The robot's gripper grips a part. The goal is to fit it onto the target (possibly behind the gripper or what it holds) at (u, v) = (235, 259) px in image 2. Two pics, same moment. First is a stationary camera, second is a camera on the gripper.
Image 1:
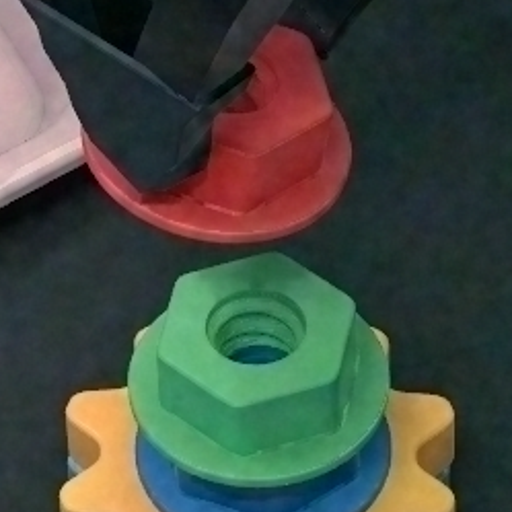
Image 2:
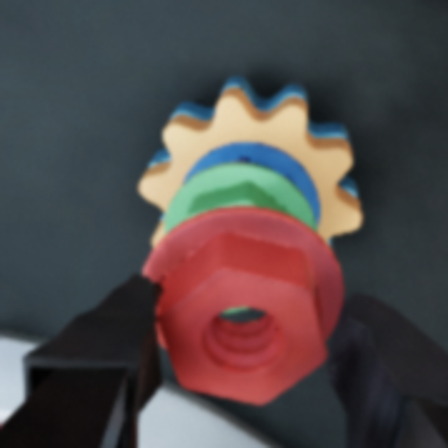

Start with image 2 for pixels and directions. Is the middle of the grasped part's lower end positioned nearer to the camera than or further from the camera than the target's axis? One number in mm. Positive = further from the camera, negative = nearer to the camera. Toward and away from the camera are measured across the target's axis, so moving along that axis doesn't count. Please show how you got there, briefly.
Image 2: leading end at [241, 291], target at [235, 259]
Image 1: leading end at [214, 147], target at [257, 324]
Let g be the gap along the axis, d the offset away from image 2's camera, and s the offset to the right in image 2
s ≈ 2.2 mm
In image 2 it looks 4.9 mm out along the axis: 0.47 g + 0.89 d - 0.01 s = 4.9
In image 1 it looks 22.6 mm out along the axis: 0.65 g - 0.5 d + 0.56 s = 22.6
Solving: g = 26.4 mm, d = -8.4 mm
So: -8.4
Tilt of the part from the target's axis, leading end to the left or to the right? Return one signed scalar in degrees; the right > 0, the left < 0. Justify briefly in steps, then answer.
Leading end at [241, 291]
10 mm back along its center line: [243, 330]
If it were straight, that would be at [235, 323]
The difference has a component of 8.7 px to the right
At about 6.35 px/mm, that's 8.7 / 6.35 = 1.4 mm
Its back end leans asin(1.4 / 10) = 8° that way, so its leading end points to the left
So: -8
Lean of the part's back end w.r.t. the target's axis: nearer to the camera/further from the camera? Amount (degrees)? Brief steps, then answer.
Leading end at [241, 291]
10 mm back along its center line: [243, 330]
If it were straight, that would be at [235, 323]
The difference has a component of 6.1 px further from the camera
At about 5.54 px/mm, that's 6.1 / 5.54 = 1.1 mm
Its back end leans asin(1.1 / 10) = 6° that way, so its leading end points nearer to the camera
So: further, 6°
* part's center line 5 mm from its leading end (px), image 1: [220, 119]
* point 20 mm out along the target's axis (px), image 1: [254, 221]
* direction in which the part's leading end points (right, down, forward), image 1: [-0.08, 0.71, 0.70]
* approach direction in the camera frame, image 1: [0.09, 0.70, 0.71]
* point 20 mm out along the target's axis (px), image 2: [224, 310]
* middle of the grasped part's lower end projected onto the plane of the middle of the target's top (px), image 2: [253, 226]
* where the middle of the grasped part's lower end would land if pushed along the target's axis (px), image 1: [220, 284]
